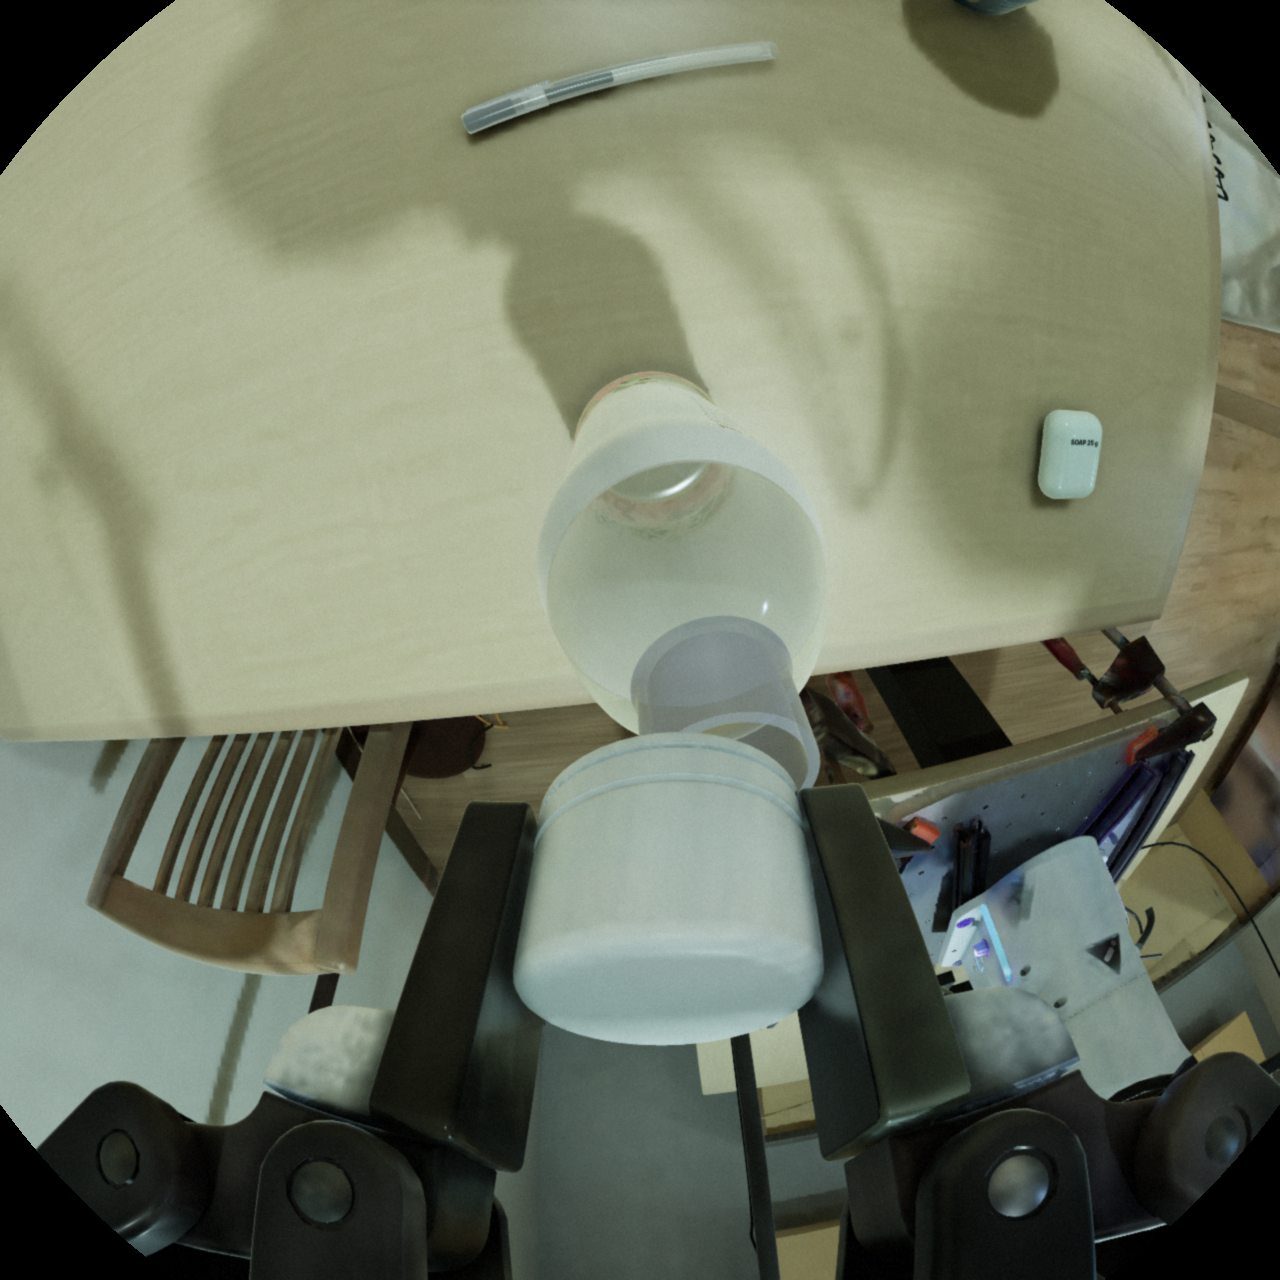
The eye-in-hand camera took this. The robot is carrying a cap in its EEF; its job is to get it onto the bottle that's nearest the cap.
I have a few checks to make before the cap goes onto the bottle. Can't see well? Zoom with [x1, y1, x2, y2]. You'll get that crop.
[370, 600, 860, 1090]
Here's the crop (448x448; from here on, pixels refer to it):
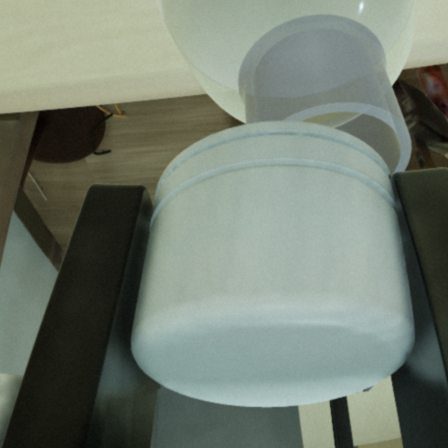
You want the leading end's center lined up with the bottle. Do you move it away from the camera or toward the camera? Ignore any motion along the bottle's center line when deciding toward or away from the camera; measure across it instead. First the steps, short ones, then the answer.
Leading end at [274, 206], bottle at [330, 166]
Gap along the axis ≈ 8.2 mm
Pushed straight on, it lands at [270, 161]
Its miss has a component of 14.7 px toward the camera
Scale that way ≈ 4.5 px/mm
Offset = 14.7 / 4.5 = 3.3 mm
Answer: Away
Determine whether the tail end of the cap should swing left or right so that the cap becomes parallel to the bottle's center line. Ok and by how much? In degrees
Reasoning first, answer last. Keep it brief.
Leading end at [274, 206]
20 mm back along its center line: [278, 344]
If it were straight, that would be at [287, 346]
The difference has a component of 8.6 px left
At about 9.33 px/mm, that's 8.6 / 9.33 = 0.9 mm
Its tail end leans asin(0.9 / 20) = 3° that way, so its leading end points right
Answer: Right, 3°
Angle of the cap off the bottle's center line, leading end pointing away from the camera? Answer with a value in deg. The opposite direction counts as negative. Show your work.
If it were straight, the cap would be seen about 53° from end-on
It's seen about 50° from end-on
Its tail end leans 53 - 50 = 3° toward the camera, so its leading end points away from the camera
Answer: 3
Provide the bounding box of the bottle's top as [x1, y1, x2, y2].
[246, 103, 411, 215]
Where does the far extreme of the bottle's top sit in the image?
[335, 214]
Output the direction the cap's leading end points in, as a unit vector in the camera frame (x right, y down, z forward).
[0.02, -0.51, 0.86]
